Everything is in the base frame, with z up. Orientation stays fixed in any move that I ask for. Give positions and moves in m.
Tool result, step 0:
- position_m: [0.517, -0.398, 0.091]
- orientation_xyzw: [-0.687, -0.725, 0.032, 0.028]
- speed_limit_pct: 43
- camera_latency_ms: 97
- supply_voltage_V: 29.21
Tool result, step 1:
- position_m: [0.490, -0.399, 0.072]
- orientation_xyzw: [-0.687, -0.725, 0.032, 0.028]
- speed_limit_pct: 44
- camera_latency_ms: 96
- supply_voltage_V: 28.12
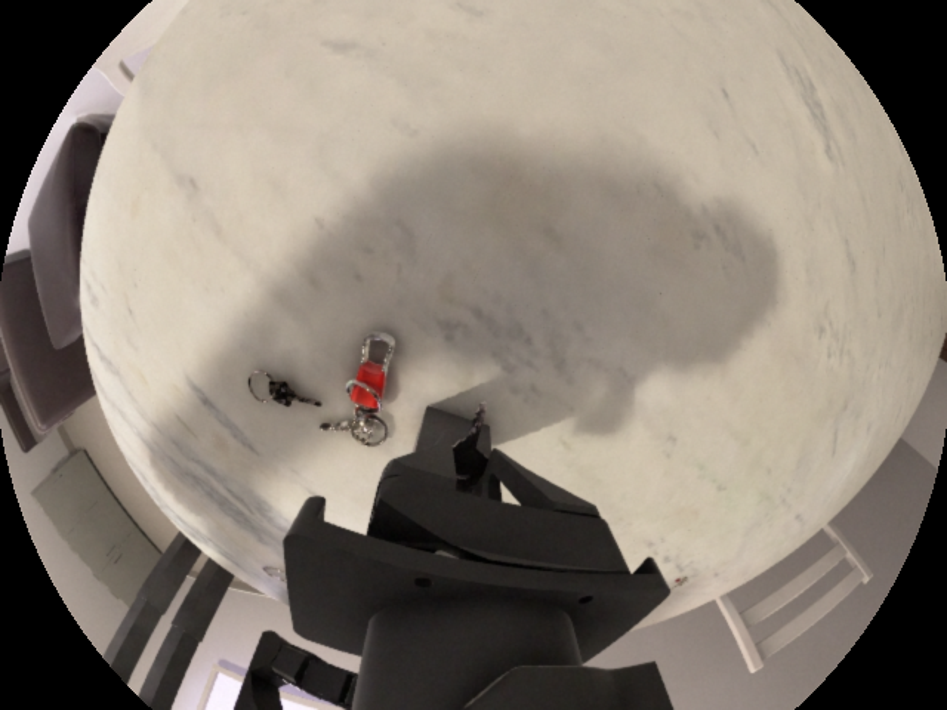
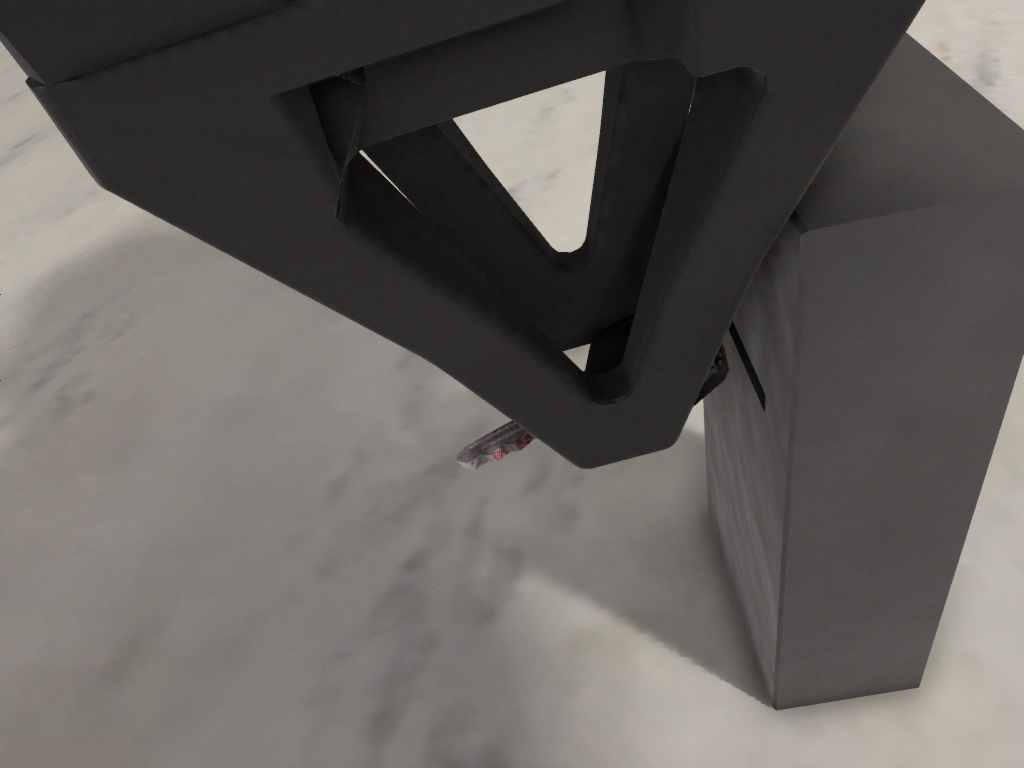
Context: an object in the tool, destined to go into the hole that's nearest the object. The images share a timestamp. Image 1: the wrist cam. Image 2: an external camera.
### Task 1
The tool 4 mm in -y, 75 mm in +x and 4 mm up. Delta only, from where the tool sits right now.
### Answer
[0.075, -0.004, 0.004]
